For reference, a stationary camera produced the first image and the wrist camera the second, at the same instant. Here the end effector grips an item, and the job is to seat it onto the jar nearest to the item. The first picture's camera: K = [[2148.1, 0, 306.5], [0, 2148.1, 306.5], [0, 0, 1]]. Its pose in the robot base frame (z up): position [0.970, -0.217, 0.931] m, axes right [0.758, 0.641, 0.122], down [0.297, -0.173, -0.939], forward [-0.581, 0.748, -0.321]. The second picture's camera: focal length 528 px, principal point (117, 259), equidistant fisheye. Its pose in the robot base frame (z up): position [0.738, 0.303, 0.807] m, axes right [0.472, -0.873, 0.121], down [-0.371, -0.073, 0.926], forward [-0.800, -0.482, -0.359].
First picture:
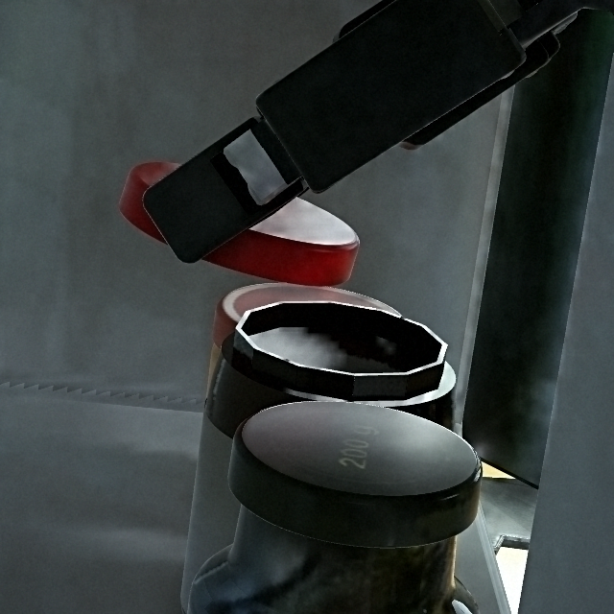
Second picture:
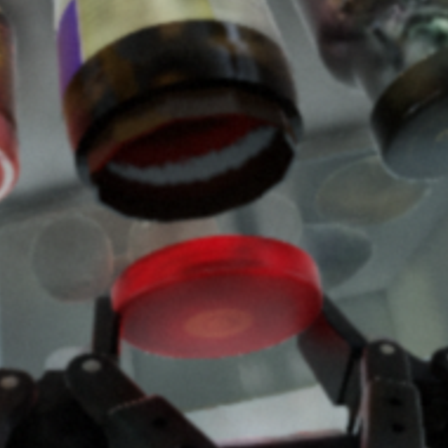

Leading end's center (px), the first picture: (234, 241)
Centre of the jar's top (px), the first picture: (342, 336)
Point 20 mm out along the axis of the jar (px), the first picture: (351, 265)
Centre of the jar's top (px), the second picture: (195, 177)
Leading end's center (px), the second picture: (215, 291)
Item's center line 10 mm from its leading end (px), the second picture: (218, 320)
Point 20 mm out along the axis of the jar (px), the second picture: (210, 245)
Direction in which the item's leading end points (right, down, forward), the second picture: [-0.01, -0.86, 0.51]
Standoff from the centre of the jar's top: 23.0 mm
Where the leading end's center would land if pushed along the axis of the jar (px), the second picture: (202, 223)
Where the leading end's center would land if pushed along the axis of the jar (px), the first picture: (224, 322)
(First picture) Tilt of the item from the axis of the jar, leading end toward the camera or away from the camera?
Toward
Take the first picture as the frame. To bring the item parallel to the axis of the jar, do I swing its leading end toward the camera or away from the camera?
Away
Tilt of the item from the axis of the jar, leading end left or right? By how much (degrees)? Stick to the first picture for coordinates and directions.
11° left
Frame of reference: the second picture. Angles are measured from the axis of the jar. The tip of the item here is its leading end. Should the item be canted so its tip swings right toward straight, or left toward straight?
Left
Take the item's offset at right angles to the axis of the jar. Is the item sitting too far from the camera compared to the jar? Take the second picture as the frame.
Yes
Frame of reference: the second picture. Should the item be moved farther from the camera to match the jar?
No
